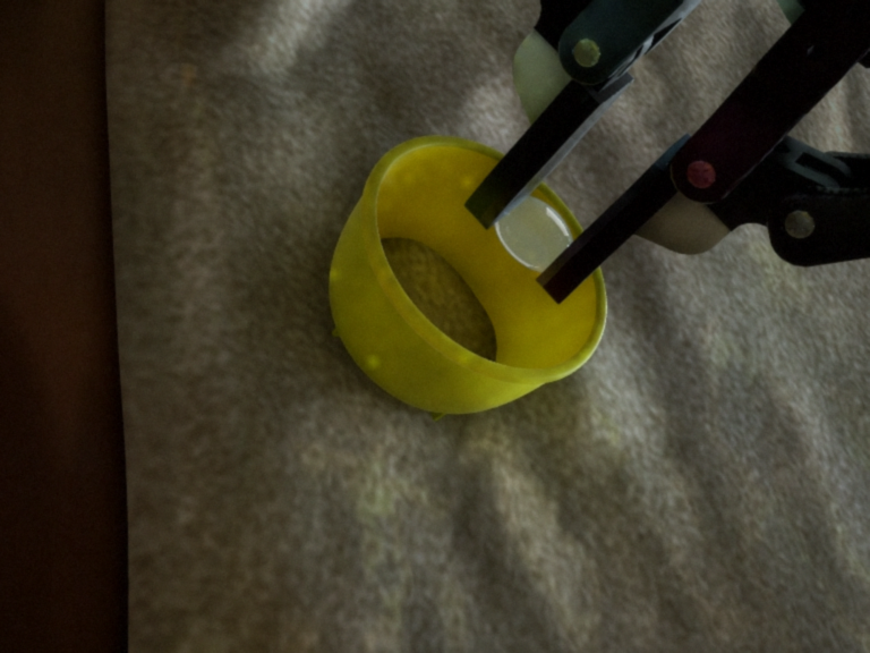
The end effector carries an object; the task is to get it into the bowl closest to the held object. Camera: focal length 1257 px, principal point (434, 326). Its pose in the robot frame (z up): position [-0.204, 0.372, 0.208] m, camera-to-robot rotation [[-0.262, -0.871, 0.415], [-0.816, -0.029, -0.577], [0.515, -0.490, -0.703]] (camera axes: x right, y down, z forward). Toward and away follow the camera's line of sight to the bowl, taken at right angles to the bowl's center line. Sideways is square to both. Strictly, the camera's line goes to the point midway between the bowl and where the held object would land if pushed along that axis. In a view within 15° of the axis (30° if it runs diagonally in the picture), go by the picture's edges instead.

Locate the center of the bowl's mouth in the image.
(492, 251)
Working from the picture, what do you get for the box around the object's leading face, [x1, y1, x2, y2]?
[489, 208, 558, 278]
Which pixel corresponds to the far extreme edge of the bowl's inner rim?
(550, 196)
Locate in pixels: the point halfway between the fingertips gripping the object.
(528, 241)
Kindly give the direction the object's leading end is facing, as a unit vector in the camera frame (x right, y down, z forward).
[-0.56, 0.57, 0.60]
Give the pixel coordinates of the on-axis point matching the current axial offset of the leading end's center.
(499, 244)
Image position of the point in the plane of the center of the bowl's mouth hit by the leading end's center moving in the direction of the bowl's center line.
(517, 249)
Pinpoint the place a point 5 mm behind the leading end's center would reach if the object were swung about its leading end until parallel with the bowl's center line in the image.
(538, 229)
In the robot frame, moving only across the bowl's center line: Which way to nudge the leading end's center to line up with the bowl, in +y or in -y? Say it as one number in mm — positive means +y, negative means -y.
7.0
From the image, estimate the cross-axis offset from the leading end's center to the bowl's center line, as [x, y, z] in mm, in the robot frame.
[-1.0, 7.0, 0.0]
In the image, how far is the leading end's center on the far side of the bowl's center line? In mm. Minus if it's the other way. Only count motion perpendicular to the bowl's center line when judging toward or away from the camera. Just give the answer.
6.2
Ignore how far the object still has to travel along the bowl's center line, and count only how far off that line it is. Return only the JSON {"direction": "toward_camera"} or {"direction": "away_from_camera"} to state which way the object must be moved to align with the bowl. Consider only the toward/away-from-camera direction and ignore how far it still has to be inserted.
{"direction": "toward_camera"}
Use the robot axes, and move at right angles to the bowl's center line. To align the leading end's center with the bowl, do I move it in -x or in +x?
-x
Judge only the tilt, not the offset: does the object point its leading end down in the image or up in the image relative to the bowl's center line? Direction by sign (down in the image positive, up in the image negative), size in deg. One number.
1
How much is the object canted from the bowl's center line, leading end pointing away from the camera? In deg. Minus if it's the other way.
-8
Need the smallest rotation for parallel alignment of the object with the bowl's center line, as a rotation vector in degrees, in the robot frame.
[-6, -6, 0]
